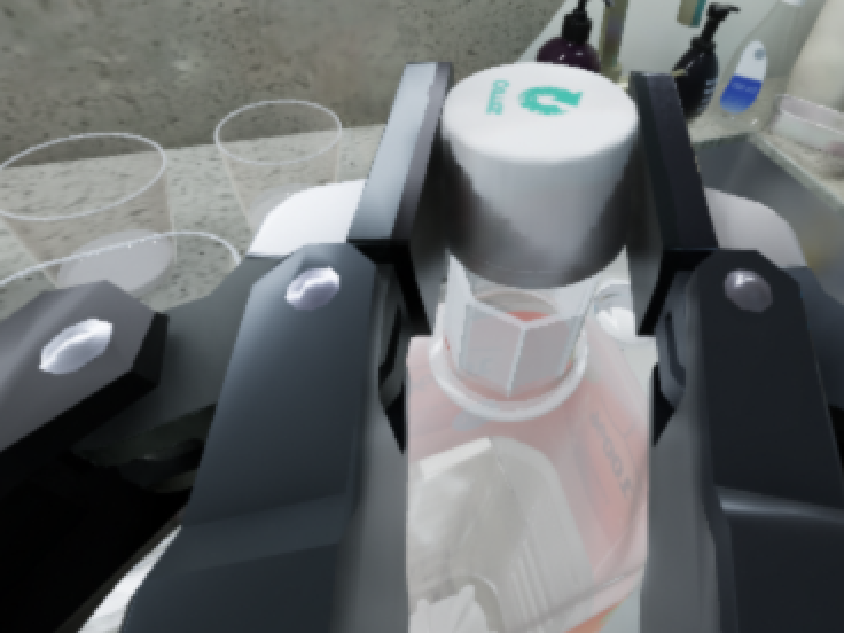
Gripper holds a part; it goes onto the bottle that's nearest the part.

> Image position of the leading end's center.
(537, 217)

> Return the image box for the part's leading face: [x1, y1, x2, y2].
[441, 162, 629, 290]

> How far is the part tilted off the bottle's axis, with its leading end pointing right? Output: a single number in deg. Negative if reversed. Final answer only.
8

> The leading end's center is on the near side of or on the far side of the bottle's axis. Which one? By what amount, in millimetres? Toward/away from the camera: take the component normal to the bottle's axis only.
Far side, 3 mm

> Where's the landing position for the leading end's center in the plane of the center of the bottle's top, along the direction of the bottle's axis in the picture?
(529, 250)

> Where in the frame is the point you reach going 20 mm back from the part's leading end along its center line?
(541, 121)

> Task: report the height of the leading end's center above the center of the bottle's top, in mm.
9 mm

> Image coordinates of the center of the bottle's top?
(528, 264)
